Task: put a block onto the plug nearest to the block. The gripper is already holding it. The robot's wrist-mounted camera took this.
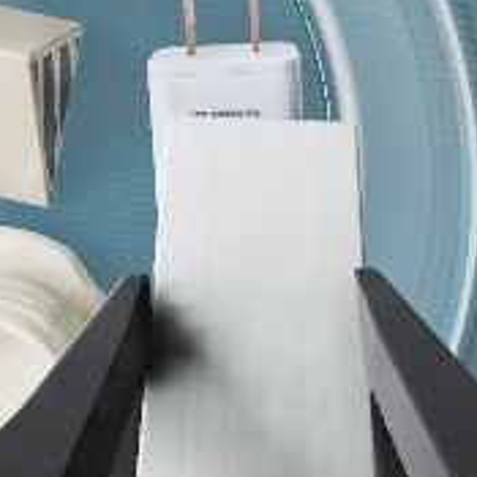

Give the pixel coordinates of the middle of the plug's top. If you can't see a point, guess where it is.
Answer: (228, 172)
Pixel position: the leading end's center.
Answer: (255, 247)
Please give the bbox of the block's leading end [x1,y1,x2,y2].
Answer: [162, 113, 356, 372]
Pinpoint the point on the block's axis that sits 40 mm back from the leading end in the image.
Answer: (264, 434)
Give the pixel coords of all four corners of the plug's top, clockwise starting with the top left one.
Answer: (152, 63), (292, 56), (302, 278), (167, 282)
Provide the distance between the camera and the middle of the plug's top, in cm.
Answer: 14.9 cm
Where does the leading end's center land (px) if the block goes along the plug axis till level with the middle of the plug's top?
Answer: (252, 183)
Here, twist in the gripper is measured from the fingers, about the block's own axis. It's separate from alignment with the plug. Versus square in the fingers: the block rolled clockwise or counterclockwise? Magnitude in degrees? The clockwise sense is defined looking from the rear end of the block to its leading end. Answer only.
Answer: Clockwise, 5°
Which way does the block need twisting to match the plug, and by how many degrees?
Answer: Counterclockwise, 5°
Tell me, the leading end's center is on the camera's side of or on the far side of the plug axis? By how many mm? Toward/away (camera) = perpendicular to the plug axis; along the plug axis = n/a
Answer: Far side, 2.0 mm
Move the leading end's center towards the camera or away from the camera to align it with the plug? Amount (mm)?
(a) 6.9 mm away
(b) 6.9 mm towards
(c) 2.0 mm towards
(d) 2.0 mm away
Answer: c
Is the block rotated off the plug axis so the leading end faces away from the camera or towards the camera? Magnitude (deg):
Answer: Towards, 4°
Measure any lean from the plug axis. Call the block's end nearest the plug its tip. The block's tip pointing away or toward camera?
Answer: toward
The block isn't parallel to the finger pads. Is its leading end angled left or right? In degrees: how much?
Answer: 0°
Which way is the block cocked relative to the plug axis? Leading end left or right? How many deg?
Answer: 0°
